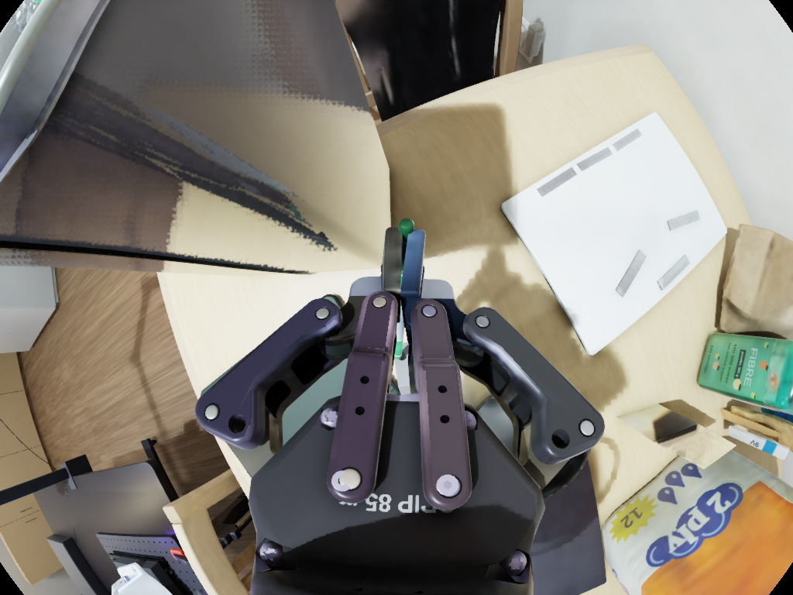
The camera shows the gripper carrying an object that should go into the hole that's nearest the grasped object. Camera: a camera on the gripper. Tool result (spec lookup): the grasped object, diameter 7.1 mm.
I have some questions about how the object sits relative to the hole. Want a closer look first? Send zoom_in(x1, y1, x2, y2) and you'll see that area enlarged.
zoom_in(320, 300, 420, 400)
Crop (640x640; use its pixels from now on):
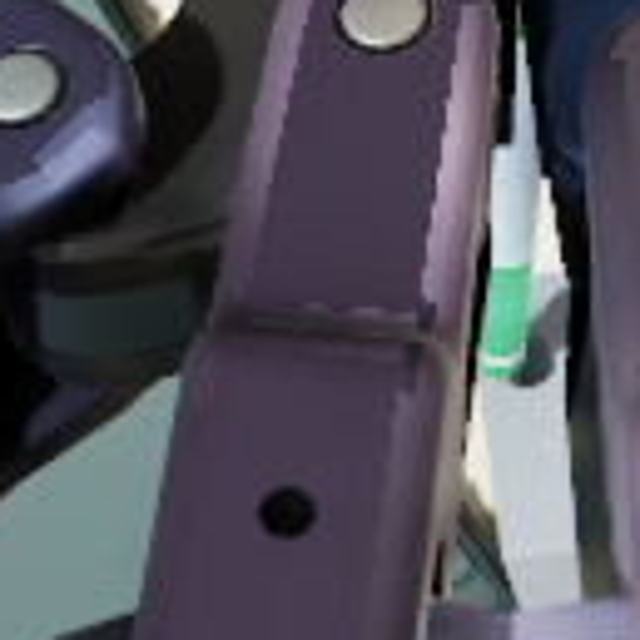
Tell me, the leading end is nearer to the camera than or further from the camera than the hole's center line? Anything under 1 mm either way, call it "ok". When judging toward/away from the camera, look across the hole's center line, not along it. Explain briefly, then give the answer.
Leading end at (496, 380), hole at (527, 361)
Gap along the axis ≈ 3.0 mm
Pushed straight in, it lands at (498, 388)
Its miss has a component of 18.7 px nearer to the camera
Scale that way ≈ 6.27 px/mm
Offset = 18.7 / 6.27 = 3.0 mm
Final answer: nearer
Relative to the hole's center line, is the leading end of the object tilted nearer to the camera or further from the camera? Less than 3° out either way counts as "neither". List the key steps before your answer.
Leading end at (496, 380)
50 mm back along its center line: (505, 259)
If it were straight, that would be at (451, 224)
The difference has a component of 45.5 px nearer to the camera
At about 7.25 px/mm, that's 45.5 / 7.25 = 6.3 mm
Its tail end leans asin(6.3 / 50) = 7° that way, so its leading end points further from the camera
Final answer: further
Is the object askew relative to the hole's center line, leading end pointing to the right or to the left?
left
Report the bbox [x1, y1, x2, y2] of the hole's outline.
[498, 335, 555, 388]
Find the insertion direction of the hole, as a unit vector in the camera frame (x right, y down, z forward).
[0.11, 0.55, 0.83]
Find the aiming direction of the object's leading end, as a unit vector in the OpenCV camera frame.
[-0.02, 0.47, 0.88]
